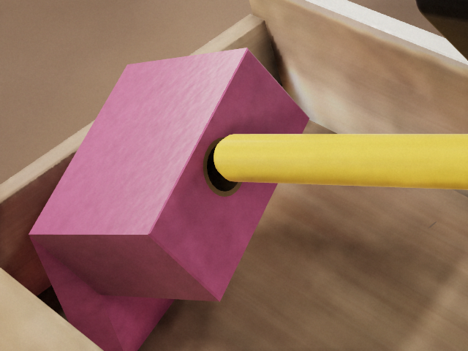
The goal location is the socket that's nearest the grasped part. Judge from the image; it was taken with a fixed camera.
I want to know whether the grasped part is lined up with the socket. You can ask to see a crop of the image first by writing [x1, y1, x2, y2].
[200, 30, 430, 260]
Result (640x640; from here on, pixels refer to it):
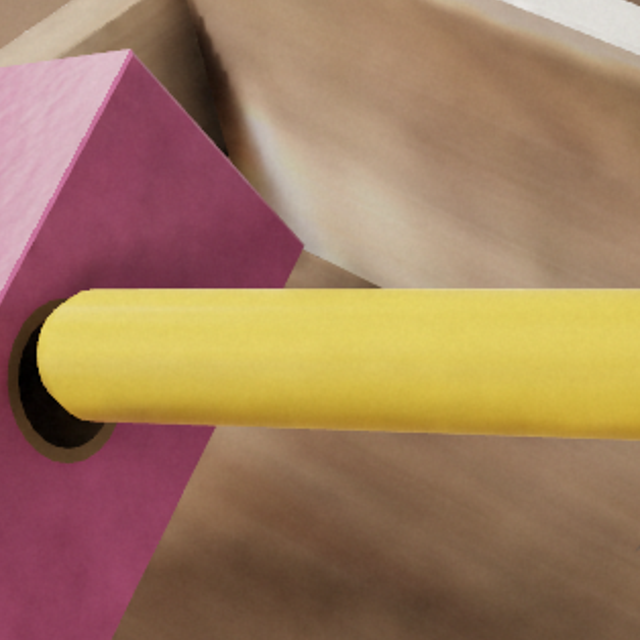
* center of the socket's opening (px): [67, 380]
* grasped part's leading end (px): [73, 354]
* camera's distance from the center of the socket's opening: 41.4 cm
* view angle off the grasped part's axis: 46 degrees
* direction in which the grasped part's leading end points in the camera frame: [-0.73, -0.02, 0.68]
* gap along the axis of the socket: 6.9 mm
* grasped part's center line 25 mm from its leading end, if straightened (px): [236, 344]
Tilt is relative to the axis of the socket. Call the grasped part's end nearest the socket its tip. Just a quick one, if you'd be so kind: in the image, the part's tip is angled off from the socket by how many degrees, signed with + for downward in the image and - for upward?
-3°
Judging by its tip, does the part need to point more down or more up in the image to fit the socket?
down
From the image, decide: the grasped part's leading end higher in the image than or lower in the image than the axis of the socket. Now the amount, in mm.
3.0 mm higher
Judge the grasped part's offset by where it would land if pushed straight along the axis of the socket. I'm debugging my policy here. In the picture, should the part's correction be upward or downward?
Downward
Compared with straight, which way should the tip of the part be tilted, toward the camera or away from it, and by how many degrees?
Away from the camera, 2°
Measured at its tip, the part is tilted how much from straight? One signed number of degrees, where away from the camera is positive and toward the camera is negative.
-2°
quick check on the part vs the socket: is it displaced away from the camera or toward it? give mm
toward the camera, 5.7 mm
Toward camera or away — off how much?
5.7 mm toward the camera.
